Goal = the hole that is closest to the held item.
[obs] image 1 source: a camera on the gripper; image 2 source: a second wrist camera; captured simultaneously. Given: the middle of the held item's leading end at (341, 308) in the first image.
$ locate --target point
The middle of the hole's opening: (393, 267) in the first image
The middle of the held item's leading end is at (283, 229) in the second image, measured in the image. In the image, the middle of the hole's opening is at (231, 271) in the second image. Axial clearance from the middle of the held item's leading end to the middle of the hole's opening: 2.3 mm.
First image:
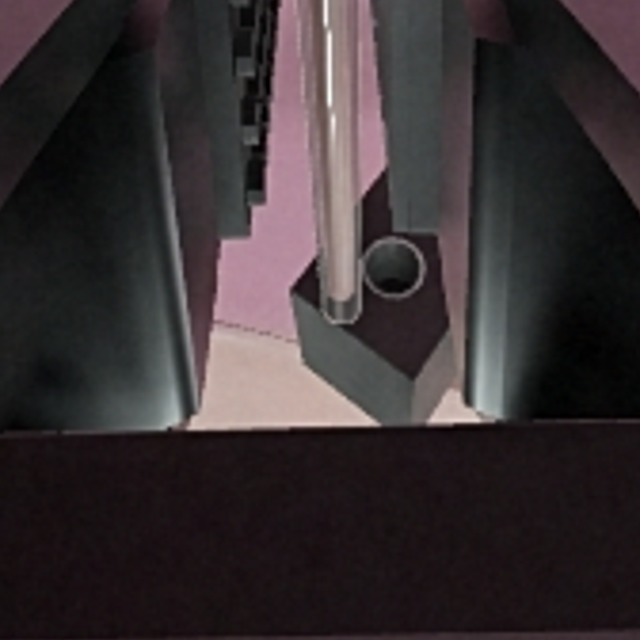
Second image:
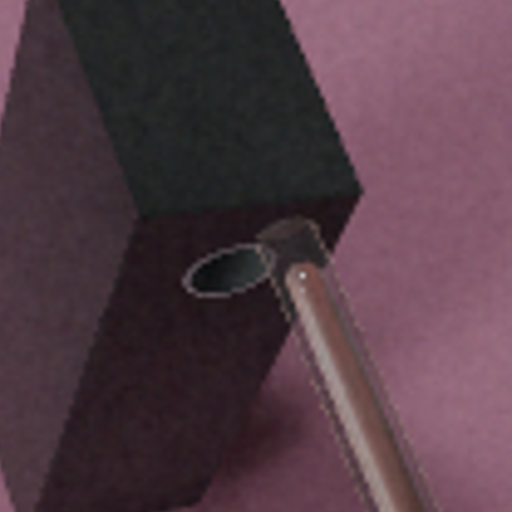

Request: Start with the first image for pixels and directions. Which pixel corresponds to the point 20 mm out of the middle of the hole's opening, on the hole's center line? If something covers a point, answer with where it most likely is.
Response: (393, 213)
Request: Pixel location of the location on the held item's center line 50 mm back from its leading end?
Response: (332, 118)
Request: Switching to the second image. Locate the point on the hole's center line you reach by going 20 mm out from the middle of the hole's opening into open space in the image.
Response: (288, 415)
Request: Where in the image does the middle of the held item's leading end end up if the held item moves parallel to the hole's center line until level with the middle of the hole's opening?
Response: (277, 212)
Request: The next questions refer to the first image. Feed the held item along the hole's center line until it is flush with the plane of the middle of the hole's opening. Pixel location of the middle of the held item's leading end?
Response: (342, 313)
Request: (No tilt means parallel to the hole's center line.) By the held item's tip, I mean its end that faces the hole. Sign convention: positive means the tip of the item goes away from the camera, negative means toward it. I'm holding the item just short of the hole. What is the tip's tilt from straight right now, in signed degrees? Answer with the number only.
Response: -7
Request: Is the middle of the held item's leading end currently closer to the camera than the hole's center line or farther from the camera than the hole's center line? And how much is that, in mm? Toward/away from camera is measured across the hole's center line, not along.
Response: closer, 8.0 mm
